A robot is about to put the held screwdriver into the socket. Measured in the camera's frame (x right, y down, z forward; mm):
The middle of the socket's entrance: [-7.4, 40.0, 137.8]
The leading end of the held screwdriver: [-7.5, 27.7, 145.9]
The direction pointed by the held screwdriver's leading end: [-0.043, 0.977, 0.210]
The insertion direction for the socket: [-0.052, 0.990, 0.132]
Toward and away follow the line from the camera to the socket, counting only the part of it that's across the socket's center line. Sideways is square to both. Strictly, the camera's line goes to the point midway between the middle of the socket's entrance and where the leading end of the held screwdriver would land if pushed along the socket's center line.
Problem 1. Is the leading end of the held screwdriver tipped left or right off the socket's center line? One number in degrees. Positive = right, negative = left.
+0.6

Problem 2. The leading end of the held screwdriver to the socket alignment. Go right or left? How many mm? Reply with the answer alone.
0 mm

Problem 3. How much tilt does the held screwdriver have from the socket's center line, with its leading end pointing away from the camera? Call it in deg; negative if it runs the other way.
+4.5

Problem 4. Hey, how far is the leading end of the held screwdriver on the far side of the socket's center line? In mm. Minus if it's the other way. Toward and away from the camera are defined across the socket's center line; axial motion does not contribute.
+10
